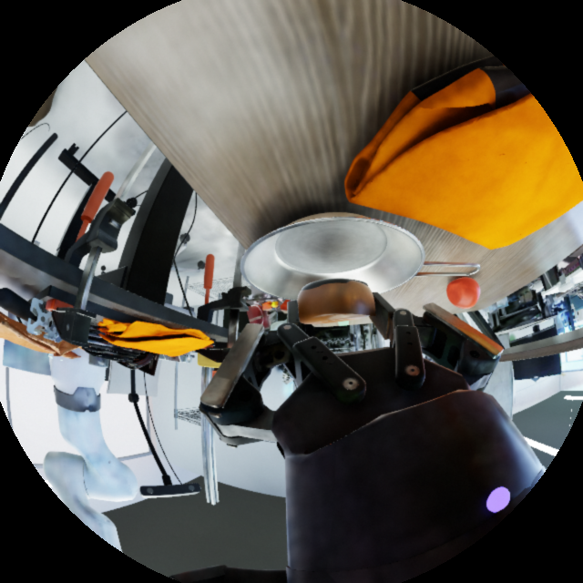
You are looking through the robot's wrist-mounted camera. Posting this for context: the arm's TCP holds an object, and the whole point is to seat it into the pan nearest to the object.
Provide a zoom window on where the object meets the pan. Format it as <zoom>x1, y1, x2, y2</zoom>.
<zoom>160, 100, 510, 450</zoom>
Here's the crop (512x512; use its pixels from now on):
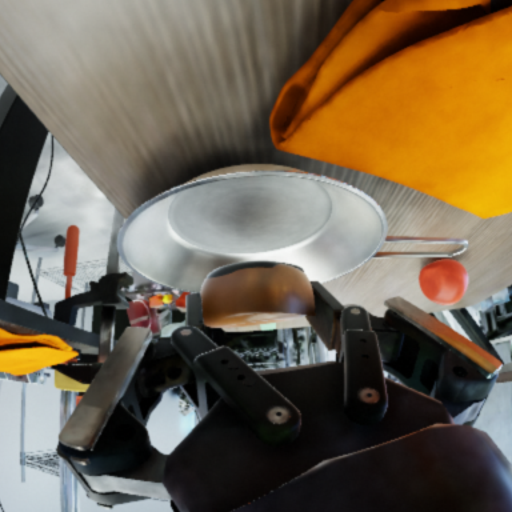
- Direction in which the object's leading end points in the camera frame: [-0.05, -0.98, 0.21]
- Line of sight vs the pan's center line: 67°
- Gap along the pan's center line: 3 mm
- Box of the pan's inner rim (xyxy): [123, 178, 380, 294]
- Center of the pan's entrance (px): (253, 256)
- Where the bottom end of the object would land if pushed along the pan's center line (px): (254, 263)
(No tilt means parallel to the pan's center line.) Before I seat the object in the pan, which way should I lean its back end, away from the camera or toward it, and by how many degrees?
Toward the camera, by 8 degrees.
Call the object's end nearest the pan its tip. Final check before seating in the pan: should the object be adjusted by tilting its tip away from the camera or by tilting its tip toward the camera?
It should be adjusted by tilting its tip 8° away from the camera.
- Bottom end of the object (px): (254, 269)
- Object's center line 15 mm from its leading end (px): (257, 297)
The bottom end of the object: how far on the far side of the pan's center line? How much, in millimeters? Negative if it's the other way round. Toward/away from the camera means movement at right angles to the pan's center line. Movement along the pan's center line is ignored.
10
